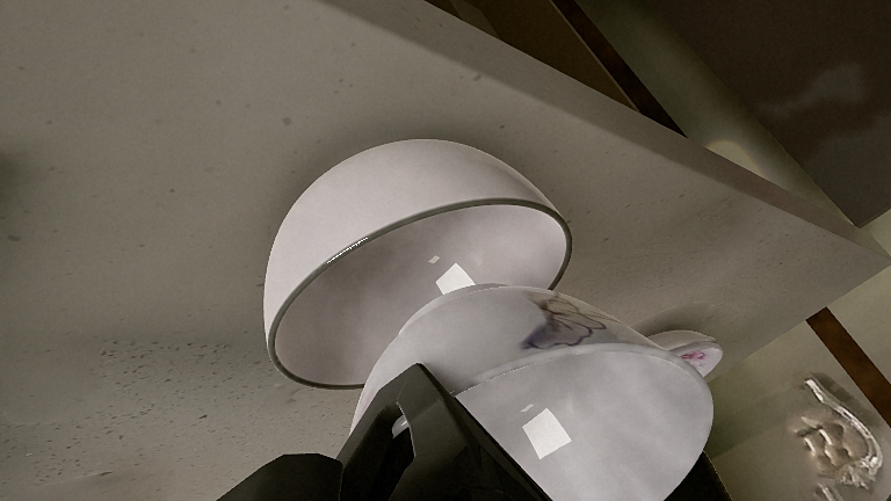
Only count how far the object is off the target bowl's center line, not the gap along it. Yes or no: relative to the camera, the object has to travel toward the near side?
Yes
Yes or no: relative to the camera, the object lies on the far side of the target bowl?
Yes
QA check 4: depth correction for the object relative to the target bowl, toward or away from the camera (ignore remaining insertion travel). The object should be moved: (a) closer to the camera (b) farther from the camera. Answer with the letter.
a
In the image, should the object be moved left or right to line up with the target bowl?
Left
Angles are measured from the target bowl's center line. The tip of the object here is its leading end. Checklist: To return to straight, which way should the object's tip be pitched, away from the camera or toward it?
The tip should be pitched 18.0° toward the camera.
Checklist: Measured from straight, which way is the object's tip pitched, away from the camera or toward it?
The tip is pitched 18.0° away from the camera.
